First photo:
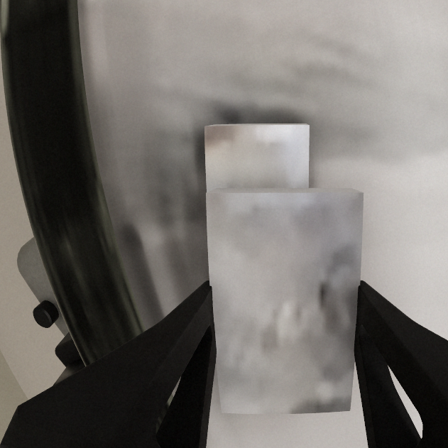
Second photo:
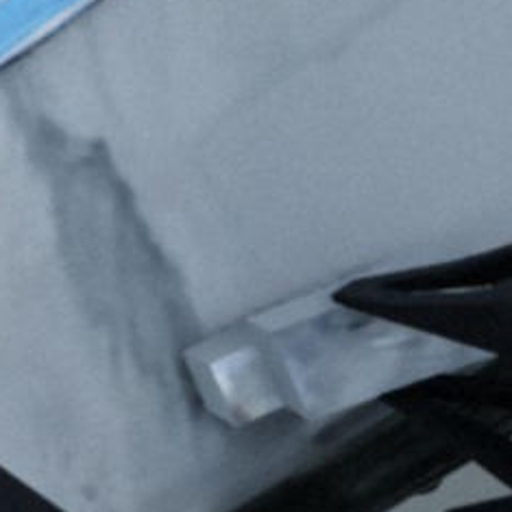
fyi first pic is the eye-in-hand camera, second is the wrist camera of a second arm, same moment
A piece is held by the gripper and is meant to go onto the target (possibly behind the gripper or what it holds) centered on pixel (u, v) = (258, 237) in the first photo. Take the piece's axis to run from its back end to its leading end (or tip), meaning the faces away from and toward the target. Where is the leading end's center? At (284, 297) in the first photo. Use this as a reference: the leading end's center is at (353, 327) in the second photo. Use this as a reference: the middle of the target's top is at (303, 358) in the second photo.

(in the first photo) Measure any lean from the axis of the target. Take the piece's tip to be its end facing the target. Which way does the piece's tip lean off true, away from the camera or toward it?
Away
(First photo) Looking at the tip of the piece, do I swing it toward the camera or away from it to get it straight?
Toward
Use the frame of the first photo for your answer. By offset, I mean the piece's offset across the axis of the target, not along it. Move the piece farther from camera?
No
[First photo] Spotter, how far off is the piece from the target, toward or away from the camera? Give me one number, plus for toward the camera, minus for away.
-19 mm
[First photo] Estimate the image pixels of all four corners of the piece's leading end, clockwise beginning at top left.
(216, 188), (351, 187), (342, 384), (227, 385)
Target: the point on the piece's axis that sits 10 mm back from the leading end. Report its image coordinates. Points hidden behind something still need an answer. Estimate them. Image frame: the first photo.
(284, 309)
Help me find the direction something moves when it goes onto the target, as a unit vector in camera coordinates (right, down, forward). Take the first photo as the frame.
[-0.04, -0.23, 0.97]
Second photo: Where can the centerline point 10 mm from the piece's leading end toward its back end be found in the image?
(373, 334)
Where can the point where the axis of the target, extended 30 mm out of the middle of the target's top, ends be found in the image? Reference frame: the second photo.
(367, 382)
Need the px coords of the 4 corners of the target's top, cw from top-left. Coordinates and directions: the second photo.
(208, 364), (371, 287), (398, 353), (237, 428)
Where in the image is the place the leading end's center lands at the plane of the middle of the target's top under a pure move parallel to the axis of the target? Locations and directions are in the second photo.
(337, 322)
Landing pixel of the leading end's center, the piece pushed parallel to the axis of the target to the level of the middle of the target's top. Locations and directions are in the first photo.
(284, 287)
